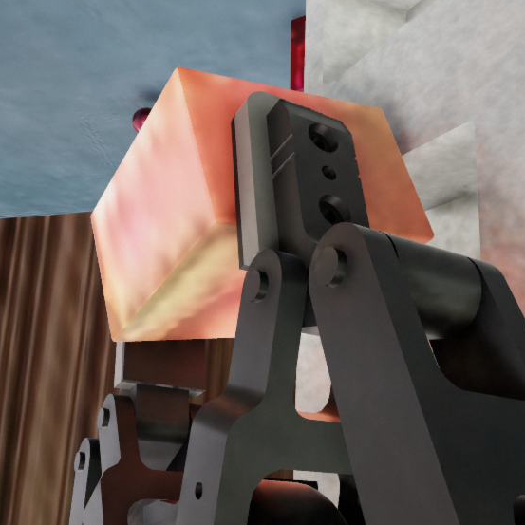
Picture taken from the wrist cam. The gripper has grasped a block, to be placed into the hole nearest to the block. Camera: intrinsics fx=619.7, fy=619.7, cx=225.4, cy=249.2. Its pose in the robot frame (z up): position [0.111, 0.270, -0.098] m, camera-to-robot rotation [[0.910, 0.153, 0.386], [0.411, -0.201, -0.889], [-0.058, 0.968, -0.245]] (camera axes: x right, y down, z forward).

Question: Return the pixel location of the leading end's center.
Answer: [336, 231]
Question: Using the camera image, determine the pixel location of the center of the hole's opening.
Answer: [385, 239]
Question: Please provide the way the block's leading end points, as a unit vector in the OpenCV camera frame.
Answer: [0.85, 0.02, 0.52]
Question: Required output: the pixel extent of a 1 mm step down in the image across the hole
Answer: 4.0
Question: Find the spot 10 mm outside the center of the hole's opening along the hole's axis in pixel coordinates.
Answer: [352, 232]
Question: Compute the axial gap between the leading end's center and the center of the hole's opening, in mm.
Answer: 6 mm
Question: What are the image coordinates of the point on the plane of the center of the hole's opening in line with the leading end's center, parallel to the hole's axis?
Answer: [355, 234]
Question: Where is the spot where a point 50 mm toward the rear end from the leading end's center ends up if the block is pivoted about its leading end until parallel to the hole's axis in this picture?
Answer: [157, 196]
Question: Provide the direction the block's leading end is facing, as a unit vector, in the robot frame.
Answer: [0.98, -0.11, -0.16]
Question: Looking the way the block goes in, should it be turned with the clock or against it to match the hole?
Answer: With it
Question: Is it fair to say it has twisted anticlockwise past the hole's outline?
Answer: Yes
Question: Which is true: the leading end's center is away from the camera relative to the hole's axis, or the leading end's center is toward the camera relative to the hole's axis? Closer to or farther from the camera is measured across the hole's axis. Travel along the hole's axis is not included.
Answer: away
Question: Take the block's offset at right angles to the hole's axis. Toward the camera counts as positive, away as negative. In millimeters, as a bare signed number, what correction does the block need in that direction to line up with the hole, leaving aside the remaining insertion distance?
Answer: 13
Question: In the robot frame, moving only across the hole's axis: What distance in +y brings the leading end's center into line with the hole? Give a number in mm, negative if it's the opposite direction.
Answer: 12
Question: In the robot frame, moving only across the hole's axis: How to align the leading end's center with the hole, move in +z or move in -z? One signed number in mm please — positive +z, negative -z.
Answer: 4
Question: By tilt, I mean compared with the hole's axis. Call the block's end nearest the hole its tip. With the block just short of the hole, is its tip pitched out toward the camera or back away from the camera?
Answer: Back away from the camera
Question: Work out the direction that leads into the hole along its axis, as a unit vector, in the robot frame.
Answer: [1.00, 0.00, 0.00]
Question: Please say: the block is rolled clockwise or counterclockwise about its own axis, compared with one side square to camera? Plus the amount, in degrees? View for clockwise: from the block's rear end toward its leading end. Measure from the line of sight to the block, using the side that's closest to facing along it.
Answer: counterclockwise, 31.8 deg
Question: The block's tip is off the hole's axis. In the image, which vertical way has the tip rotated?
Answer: Up
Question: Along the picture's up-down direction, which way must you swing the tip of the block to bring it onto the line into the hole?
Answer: Downward
